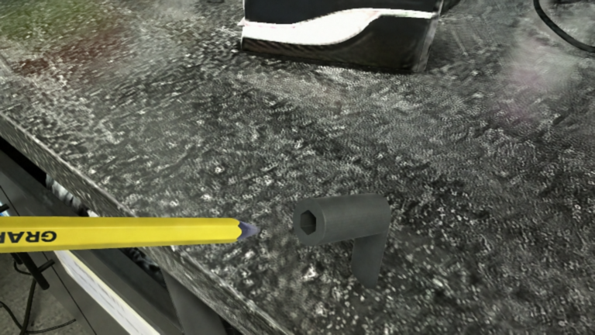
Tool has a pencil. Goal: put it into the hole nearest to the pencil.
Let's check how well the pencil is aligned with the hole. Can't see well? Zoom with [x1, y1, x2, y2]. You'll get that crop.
[140, 140, 330, 330]
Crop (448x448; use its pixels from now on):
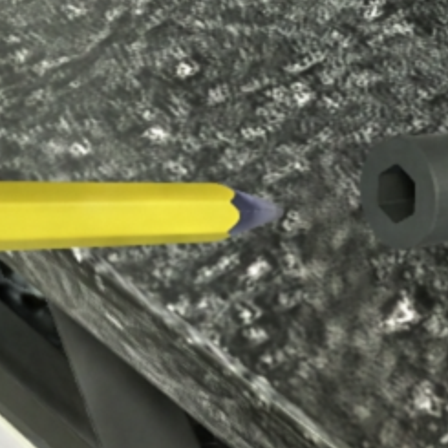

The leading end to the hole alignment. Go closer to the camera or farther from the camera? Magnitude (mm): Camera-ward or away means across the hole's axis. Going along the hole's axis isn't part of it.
closer, 4.7 mm

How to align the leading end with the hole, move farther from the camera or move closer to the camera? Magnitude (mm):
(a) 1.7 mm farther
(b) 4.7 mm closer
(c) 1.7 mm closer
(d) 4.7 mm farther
b

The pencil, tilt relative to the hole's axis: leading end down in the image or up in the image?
down

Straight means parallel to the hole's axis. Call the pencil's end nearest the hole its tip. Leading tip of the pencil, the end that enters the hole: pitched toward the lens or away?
Away

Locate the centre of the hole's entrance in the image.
(396, 193)

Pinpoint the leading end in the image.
(281, 211)

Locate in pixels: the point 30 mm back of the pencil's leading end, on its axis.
(85, 214)

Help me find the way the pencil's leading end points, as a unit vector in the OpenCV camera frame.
[0.70, 0.09, 0.71]

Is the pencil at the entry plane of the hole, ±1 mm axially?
no

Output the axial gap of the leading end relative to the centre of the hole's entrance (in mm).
17.4 mm

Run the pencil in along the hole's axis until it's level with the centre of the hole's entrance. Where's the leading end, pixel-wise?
(374, 198)
